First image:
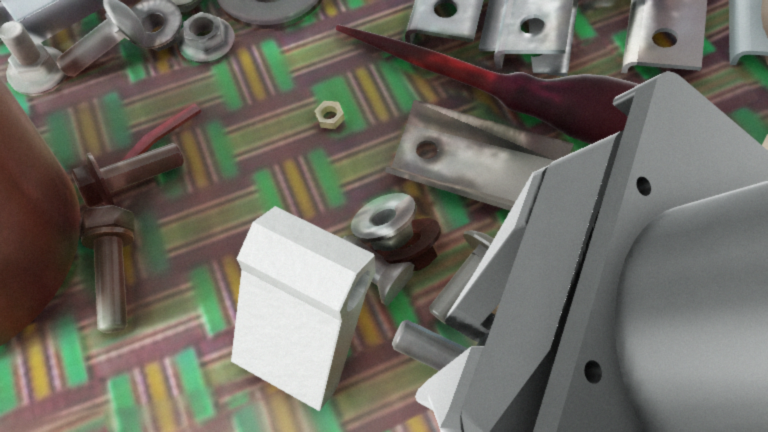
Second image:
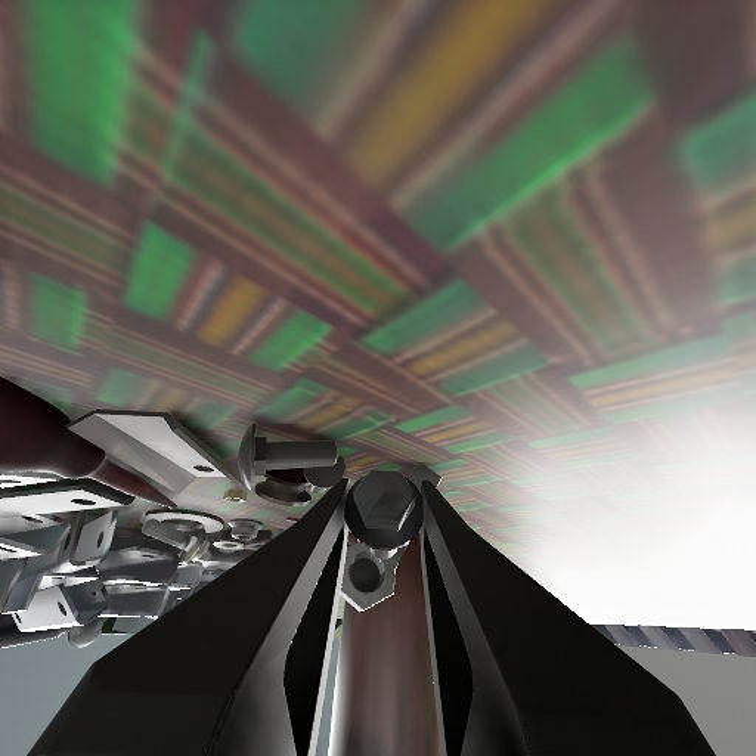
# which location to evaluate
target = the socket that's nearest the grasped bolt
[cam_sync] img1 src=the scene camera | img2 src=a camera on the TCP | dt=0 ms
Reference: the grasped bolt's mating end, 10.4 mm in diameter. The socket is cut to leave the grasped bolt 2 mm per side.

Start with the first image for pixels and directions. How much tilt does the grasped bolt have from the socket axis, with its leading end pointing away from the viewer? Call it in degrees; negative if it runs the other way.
-14.7
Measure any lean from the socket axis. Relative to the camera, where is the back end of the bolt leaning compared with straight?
Away from the camera
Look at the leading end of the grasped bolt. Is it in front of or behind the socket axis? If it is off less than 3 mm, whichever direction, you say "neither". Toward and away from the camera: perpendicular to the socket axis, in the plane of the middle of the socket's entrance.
Behind
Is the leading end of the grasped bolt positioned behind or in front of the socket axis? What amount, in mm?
Behind, 5.2 mm
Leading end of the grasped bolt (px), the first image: (397, 332)
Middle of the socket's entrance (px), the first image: (358, 290)
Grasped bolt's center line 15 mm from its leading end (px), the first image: (440, 353)
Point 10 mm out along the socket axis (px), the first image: (386, 304)
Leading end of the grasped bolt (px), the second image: (383, 545)
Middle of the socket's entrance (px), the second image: (367, 571)
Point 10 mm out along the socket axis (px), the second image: (368, 568)
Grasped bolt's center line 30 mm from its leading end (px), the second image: (384, 502)
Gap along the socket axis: 16.1 mm
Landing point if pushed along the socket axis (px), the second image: (379, 552)
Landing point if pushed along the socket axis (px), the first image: (353, 310)
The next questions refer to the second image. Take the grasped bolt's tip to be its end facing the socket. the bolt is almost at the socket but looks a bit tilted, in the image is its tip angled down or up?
its tip is angled down.
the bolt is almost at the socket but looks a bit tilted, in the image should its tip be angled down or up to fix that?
its tip should be angled up.
